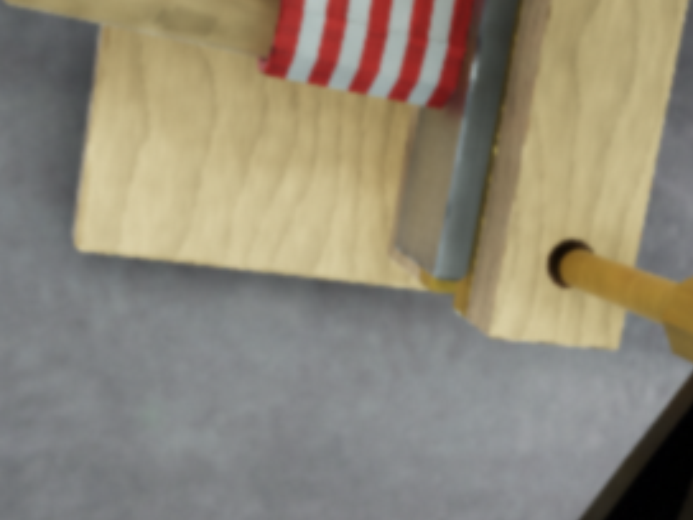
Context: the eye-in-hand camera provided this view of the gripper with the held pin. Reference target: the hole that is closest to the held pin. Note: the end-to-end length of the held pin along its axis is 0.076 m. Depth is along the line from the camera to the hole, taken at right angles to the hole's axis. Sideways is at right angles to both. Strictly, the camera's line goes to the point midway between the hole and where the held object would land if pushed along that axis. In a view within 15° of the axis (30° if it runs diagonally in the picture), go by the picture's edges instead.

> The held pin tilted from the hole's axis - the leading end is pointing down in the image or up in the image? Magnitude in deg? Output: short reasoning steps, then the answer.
Leading end at (574, 267)
30 mm back along its center line: (660, 300)
If it were straight, that would be at (656, 312)
The difference has a component of 12.2 px up in the image
At about 7.43 px/mm, that's 12.2 / 7.43 = 1.6 mm
Its back end leans asin(1.6 / 30) = 3° that way, so its leading end points down in the image
Final answer: 3 degrees down
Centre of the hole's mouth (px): (571, 264)
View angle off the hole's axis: 24 degrees
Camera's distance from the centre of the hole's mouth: 19.5 cm
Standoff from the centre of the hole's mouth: 1.2 mm
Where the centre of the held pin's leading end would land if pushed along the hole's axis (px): (572, 265)
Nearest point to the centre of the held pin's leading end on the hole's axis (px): (574, 265)
